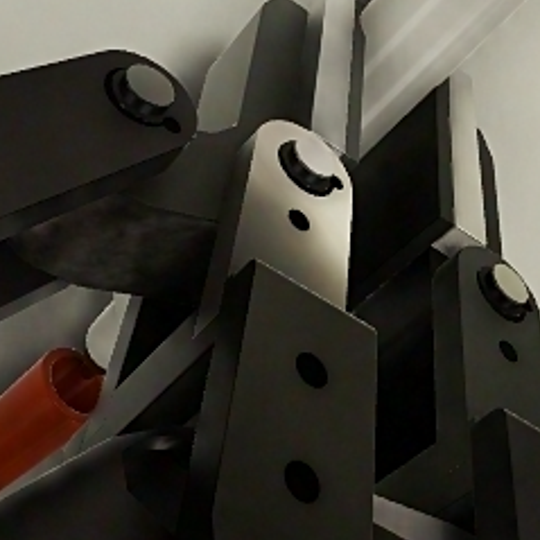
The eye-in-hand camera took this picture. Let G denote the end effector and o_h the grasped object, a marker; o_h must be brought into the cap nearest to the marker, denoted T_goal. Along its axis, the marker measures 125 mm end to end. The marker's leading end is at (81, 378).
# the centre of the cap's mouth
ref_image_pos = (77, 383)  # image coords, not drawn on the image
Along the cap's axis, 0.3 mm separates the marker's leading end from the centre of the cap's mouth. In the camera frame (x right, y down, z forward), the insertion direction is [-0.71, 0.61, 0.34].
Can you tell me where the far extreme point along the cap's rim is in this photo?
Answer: (93, 371)

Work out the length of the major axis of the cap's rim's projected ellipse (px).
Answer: 63

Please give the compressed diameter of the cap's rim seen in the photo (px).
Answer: 41

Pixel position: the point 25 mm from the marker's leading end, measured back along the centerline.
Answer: (146, 311)

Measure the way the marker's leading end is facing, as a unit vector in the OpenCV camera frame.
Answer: [-0.58, 0.63, 0.52]

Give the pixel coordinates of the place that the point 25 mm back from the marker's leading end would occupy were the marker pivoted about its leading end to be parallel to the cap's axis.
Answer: (168, 308)

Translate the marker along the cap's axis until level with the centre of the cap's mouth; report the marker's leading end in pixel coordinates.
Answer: (80, 378)

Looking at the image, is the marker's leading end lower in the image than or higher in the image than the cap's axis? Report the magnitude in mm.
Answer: 0 mm

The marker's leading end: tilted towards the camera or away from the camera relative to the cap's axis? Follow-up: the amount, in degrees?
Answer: 12 degrees away

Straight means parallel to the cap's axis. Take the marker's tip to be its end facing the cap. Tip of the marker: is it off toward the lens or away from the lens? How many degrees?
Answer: Away from the lens, 12°

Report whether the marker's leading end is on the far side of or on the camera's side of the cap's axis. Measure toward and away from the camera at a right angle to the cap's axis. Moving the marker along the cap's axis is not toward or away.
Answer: far side

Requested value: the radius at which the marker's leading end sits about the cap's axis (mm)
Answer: 2
